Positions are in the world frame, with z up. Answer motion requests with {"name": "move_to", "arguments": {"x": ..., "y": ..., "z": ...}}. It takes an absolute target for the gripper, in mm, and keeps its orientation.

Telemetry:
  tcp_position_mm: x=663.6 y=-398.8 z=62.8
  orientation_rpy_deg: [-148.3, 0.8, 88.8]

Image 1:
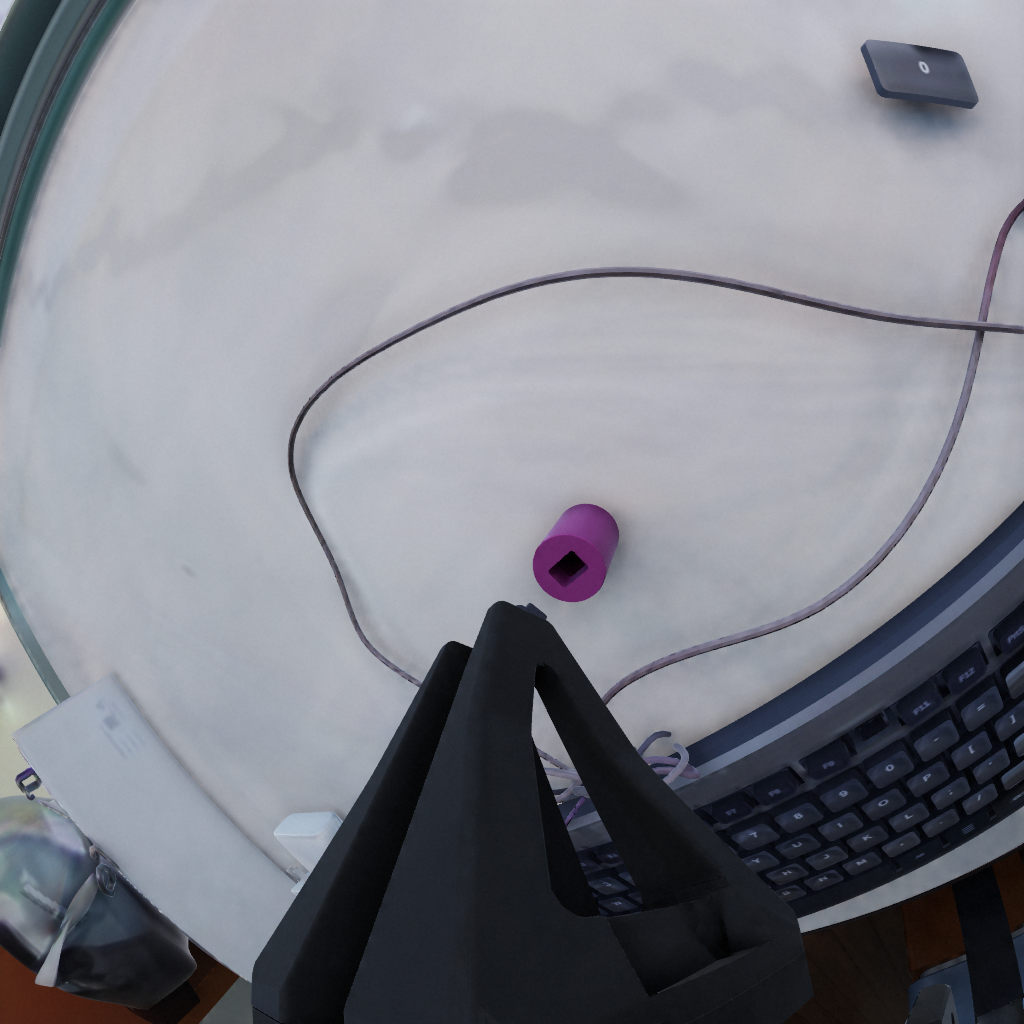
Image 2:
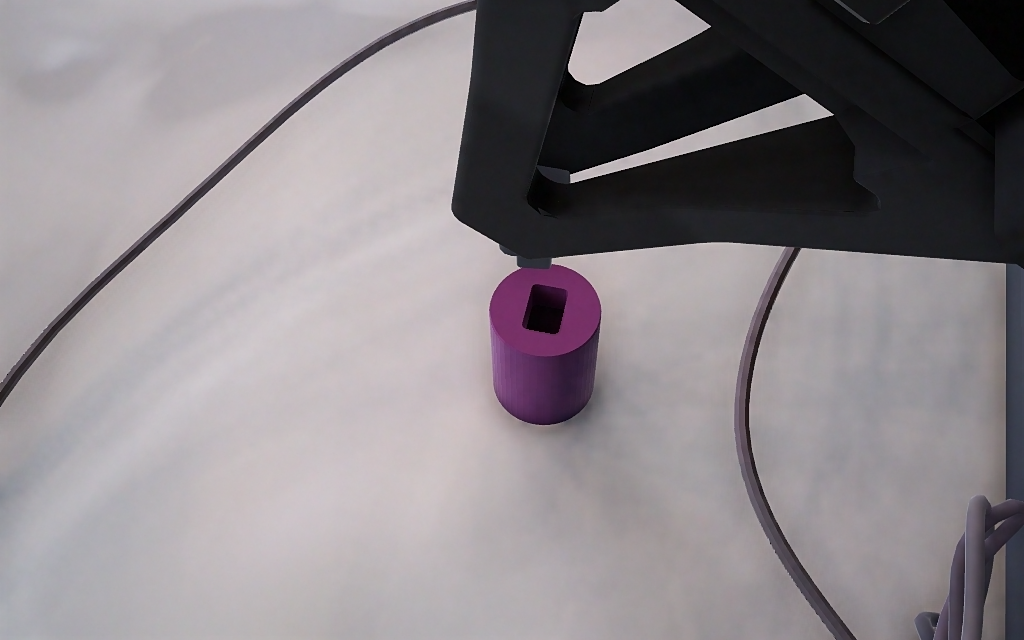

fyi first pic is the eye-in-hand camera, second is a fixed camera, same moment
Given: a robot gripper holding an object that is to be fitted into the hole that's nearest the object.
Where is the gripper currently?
x=663.6 y=-398.8 z=62.8

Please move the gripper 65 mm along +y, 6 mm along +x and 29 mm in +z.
{"name": "move_to", "arguments": {"x": 669.6, "y": -333.8, "z": 91.8}}

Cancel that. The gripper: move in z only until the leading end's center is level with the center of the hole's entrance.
{"name": "move_to", "arguments": {"x": 663.6, "y": -398.8, "z": 38.8}}
